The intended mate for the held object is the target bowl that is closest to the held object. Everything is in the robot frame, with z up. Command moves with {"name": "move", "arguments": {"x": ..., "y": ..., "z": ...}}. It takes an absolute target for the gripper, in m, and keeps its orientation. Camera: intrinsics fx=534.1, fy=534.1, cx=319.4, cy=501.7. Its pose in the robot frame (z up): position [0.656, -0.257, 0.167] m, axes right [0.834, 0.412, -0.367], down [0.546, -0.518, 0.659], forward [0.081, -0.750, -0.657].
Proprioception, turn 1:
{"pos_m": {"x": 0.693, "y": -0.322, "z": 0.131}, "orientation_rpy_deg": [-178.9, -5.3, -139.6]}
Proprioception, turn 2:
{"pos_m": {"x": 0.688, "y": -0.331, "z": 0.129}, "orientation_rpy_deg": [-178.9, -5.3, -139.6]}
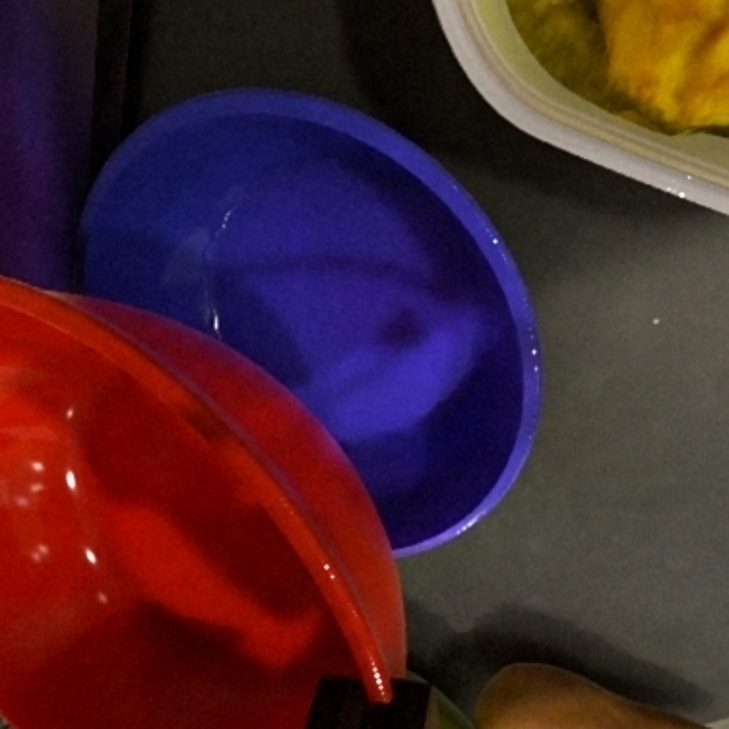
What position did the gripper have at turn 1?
{"x": 0.693, "y": -0.322, "z": 0.131}
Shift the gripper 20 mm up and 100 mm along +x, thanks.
{"name": "move", "arguments": {"x": 0.788, "y": -0.331, "z": 0.149}}
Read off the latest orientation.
[-178.9, -5.3, -139.6]
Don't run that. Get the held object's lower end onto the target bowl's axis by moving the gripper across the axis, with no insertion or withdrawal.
{"name": "move", "arguments": {"x": 0.682, "y": -0.313, "z": 0.129}}
